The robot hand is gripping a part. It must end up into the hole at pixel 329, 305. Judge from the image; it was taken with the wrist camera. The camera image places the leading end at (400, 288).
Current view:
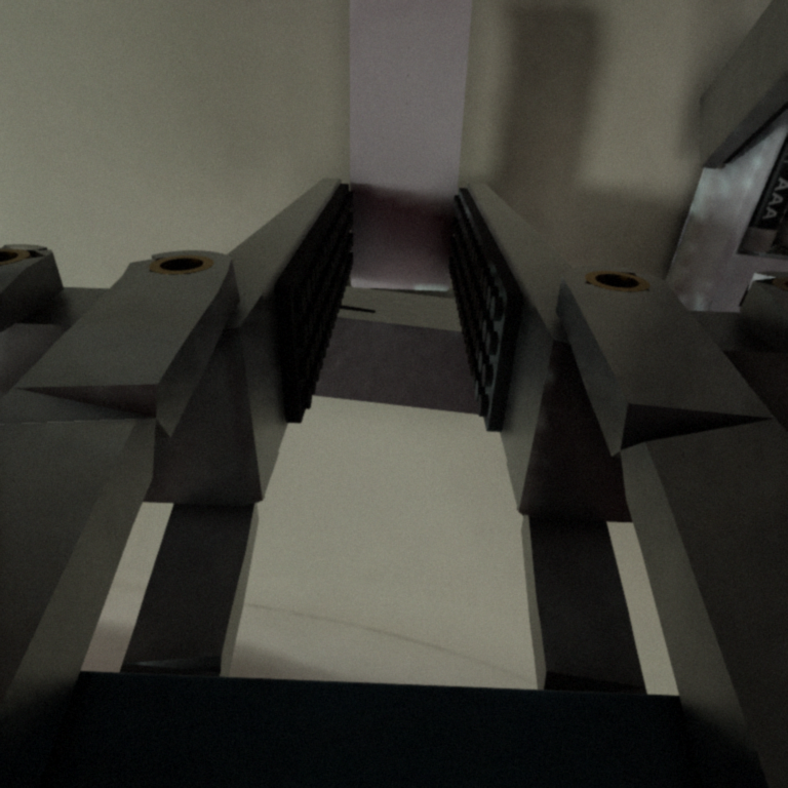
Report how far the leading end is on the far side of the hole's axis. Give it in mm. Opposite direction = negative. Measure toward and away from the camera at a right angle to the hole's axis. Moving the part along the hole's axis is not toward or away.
-11.8
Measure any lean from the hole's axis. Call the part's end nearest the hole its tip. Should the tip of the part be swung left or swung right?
It should be swung left.
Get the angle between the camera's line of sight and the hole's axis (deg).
74°
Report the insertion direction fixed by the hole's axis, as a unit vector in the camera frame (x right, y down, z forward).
[-0.11, 0.90, 0.42]
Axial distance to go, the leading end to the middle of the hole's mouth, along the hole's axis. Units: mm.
9.7 mm
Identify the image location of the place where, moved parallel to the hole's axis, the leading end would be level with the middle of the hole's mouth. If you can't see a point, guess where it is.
(395, 324)
